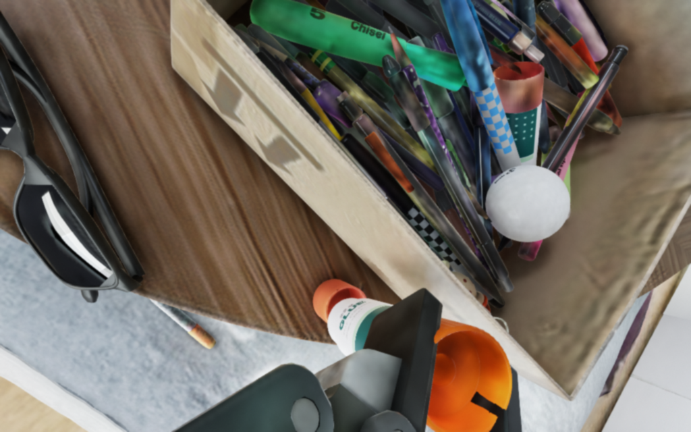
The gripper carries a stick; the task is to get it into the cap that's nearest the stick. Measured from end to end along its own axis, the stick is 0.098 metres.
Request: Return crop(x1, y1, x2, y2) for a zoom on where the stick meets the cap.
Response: crop(270, 210, 410, 350)
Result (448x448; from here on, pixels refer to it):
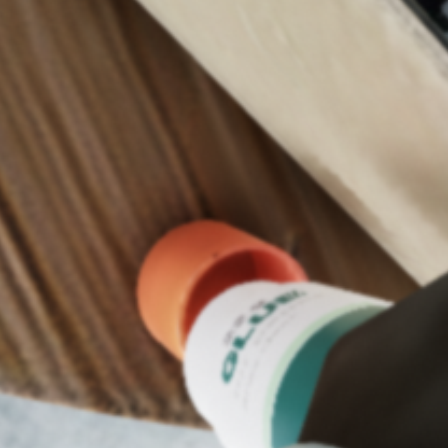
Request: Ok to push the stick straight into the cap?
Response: No. Tilt the stick's rear end 6.8° to the right and 8.6° toward the bottom of the picture, pivoting on its leading end. Shift the stick 11.3 mm to the right and 2.8 mm toward the bottom of the picture. Then slide it straight in.
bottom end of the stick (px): (260, 360)
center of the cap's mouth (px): (247, 317)
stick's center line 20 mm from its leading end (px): (301, 382)
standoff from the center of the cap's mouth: 32.1 mm
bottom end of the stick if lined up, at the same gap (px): (328, 370)
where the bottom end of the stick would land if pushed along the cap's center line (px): (187, 308)
